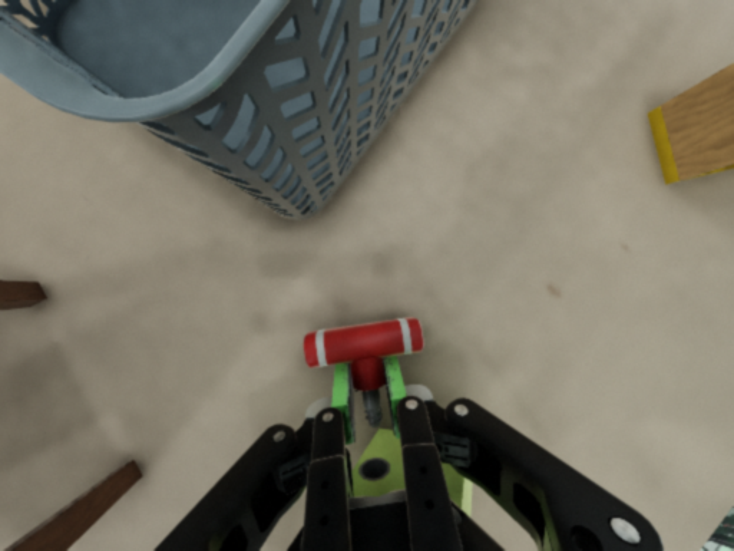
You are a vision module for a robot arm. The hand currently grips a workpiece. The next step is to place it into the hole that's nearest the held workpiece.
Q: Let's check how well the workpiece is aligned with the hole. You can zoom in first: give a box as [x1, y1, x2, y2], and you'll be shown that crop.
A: [300, 340, 460, 500]
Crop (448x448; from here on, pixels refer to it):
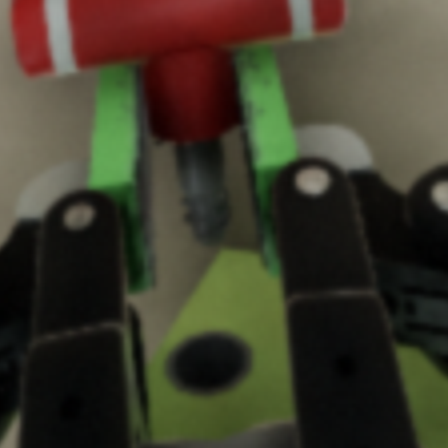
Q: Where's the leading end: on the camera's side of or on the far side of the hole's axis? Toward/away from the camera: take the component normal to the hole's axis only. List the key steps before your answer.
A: Leading end at (210,239), hole at (209,361)
Gap along the axis ≈ 16.7 mm
Pushed straight in, it lands at (220,324)
Its miss has a component of 35.0 px away from the camera
Scale that way ≈ 3.6 px/mm
Offset = 35.0 / 3.6 = 9.7 mm
So: Far side
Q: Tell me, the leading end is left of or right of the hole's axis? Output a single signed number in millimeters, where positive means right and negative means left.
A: 3.0
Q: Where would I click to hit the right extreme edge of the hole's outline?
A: (245,356)
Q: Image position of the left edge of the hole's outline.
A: (172,367)
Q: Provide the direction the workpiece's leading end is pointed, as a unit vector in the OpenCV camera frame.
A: [0.13, 0.99, -0.02]
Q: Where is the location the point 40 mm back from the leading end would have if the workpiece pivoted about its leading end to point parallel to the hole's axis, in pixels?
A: (187,38)
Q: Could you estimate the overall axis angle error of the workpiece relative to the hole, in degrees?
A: 1 degree
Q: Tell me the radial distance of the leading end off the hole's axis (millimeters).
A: 10.2 mm
